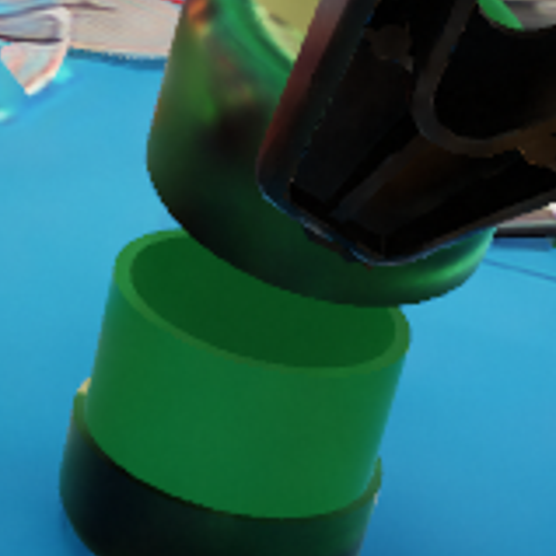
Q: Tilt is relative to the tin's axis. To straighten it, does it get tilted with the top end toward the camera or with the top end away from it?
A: Top away
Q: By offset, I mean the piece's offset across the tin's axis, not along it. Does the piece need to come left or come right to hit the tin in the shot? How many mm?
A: Left, 2.3 mm
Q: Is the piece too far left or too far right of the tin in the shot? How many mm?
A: Right, 2.3 mm
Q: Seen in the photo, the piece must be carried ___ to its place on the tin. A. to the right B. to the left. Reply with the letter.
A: B
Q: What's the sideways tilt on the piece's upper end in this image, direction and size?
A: Right, 2.7°
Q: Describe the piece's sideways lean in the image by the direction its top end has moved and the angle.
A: Right, 2.7°
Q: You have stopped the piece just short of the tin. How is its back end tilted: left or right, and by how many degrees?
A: Right, 2.7°
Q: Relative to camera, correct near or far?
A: Near
